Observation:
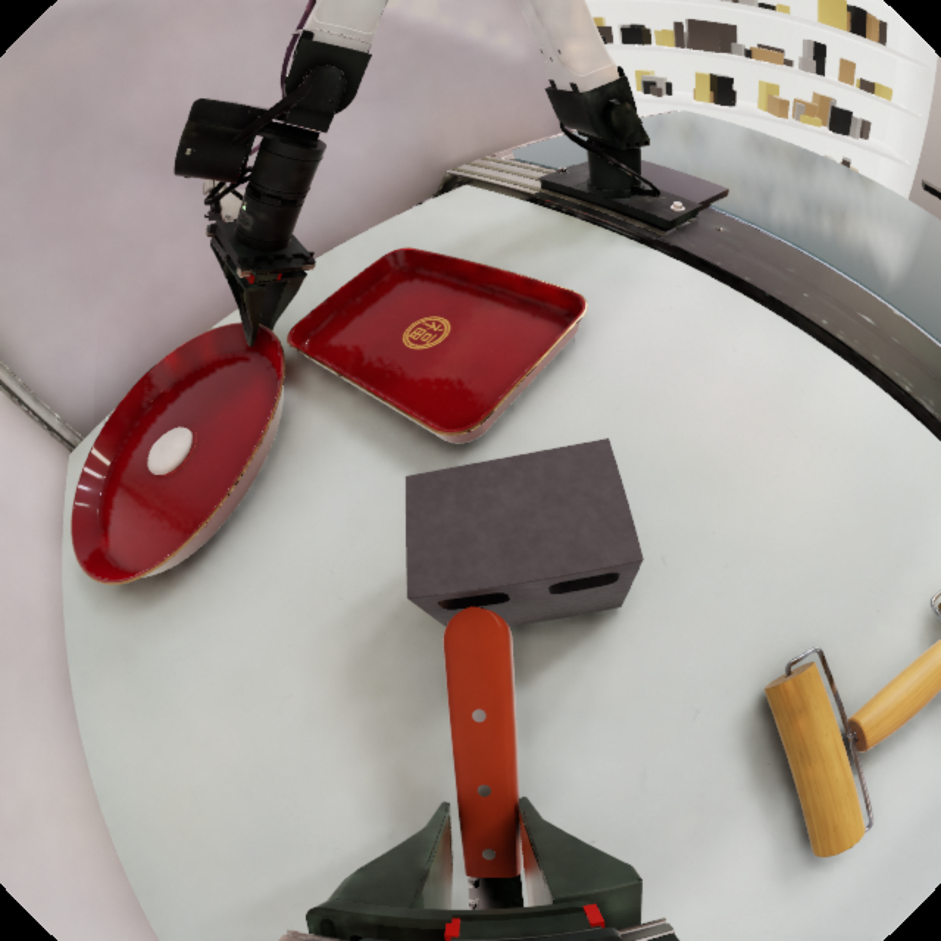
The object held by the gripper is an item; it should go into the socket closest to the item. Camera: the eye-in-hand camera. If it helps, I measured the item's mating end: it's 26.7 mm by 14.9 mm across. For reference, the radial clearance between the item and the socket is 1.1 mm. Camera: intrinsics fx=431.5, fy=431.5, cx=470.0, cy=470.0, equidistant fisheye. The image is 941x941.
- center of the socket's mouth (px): (474, 601)
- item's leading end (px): (475, 609)
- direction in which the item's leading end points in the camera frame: [-0.06, -0.89, 0.45]
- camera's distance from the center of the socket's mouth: 18.0 cm
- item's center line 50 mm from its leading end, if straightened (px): (486, 732)
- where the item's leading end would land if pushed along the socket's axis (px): (475, 600)
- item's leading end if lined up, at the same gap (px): (474, 610)

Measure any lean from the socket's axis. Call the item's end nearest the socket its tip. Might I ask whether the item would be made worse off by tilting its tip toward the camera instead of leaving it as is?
Yes

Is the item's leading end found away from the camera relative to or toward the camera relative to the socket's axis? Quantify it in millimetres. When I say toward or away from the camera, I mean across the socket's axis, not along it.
Can't tell exactly from this view: probably between 6 mm toward and 4 mm away. I'd look again from closer, or from another side.

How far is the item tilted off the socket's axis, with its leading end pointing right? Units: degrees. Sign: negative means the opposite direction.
1

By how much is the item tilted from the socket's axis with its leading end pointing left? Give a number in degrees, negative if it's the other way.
-1
